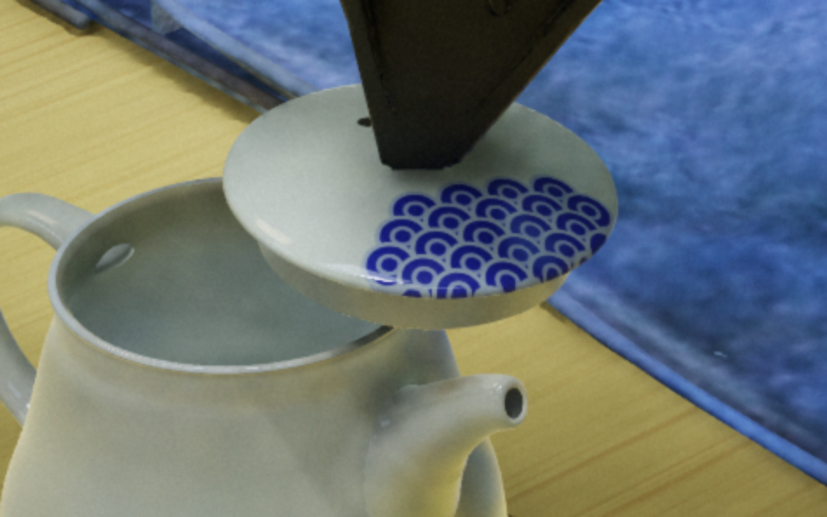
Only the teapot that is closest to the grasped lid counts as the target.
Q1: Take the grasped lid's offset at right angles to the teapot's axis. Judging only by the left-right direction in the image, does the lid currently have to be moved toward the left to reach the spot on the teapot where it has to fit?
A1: Yes
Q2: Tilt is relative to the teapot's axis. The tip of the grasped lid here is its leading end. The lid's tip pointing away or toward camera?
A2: away
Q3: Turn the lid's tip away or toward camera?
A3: toward
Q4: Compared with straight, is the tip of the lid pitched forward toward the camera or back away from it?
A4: The tip is pitched back away from the camera.
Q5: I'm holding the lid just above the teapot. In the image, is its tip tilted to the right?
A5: No
